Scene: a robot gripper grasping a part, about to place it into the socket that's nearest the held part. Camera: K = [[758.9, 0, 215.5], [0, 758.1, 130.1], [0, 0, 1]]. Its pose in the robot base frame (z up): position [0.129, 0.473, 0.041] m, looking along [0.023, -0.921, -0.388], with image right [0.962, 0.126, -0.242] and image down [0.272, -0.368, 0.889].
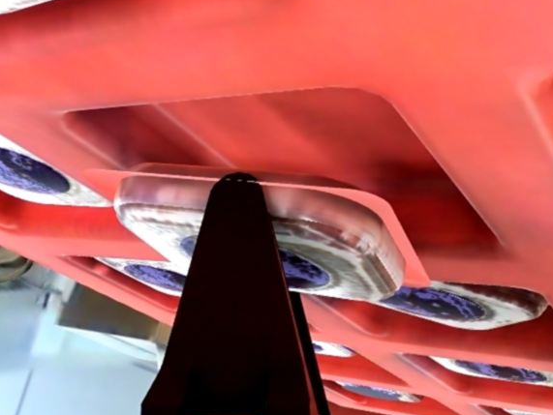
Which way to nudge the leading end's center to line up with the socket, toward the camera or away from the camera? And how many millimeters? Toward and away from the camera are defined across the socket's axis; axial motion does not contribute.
9.9 mm toward
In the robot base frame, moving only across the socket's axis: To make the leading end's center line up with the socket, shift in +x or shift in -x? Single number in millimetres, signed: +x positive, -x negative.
0.5
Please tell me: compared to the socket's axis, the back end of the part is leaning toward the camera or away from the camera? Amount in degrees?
0.7 deg toward
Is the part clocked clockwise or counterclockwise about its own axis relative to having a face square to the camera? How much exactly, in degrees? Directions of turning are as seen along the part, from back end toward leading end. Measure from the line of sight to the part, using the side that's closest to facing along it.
24.3 deg counterclockwise
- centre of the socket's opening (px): [282, 188]
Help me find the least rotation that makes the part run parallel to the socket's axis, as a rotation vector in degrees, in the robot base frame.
[1, 0, 0]
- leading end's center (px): [266, 209]
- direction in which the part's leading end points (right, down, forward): [0.25, -0.88, 0.40]
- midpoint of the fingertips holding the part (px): [256, 220]
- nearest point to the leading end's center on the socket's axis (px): [281, 193]
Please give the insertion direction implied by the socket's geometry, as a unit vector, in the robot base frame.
[0.00, 0.00, -1.00]
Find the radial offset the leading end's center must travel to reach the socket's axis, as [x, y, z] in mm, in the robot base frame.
[0.5, 10.1, 0.0]
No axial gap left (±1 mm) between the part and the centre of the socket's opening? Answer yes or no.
yes
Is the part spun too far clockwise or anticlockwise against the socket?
clockwise
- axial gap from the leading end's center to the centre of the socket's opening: 0.8 mm
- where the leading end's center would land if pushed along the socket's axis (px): [267, 204]
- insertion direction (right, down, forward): [0.24, -0.89, 0.39]
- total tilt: 0.7 deg
